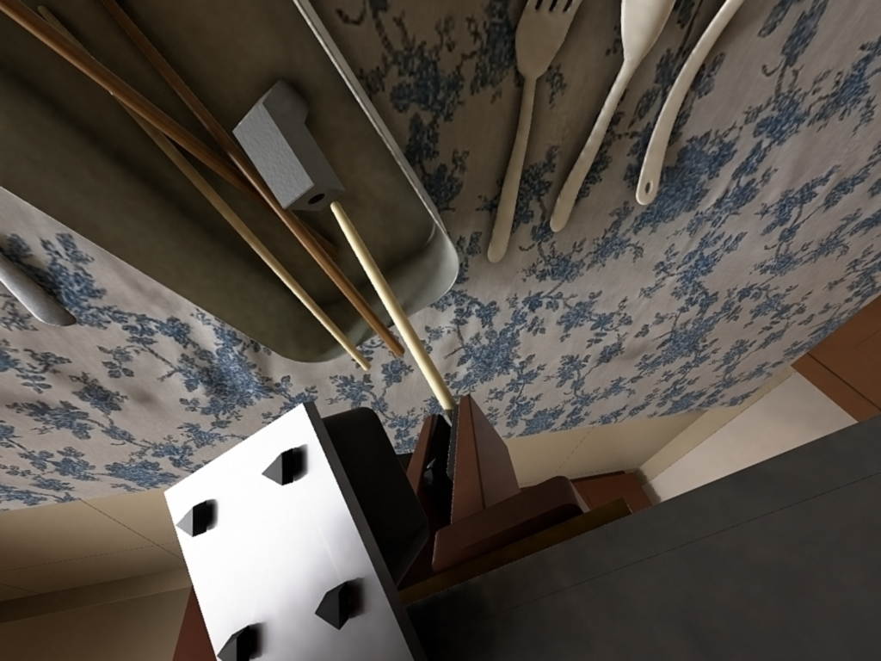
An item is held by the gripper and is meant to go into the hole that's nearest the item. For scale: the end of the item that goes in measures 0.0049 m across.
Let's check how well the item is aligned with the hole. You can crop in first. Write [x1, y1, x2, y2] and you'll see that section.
[290, 160, 390, 260]
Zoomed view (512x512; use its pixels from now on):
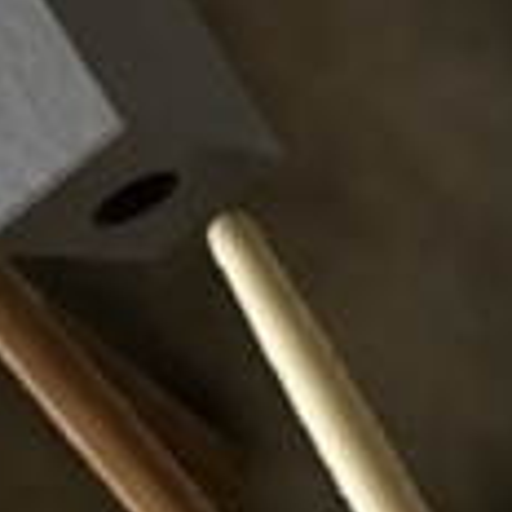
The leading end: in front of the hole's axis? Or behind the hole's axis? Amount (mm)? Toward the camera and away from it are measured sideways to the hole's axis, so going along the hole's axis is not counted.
0 mm
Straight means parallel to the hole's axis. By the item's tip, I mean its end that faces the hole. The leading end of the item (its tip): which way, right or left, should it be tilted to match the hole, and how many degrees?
Left, 3°
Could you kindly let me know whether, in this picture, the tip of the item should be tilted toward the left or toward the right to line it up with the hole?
The tip should be tilted toward the left.
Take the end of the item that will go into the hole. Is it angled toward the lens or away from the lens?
Away from the lens
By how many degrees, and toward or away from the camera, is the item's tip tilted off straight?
17 degrees, away from the camera.
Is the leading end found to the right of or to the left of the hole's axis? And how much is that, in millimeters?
Right, 5 mm
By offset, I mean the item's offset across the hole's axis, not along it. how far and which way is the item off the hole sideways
5 mm right
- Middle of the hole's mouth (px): (135, 199)
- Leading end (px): (226, 224)
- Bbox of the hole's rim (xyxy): [91, 170, 180, 227]
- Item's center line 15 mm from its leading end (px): (313, 375)
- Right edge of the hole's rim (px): (179, 174)
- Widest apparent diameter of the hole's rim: 100 px
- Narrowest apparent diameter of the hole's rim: 33 px
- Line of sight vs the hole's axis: 73 degrees
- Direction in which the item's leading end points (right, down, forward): [-0.50, -0.86, 0.12]
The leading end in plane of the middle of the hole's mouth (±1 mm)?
No
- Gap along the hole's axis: 5 mm
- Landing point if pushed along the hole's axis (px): (191, 169)
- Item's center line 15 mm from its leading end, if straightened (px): (330, 388)
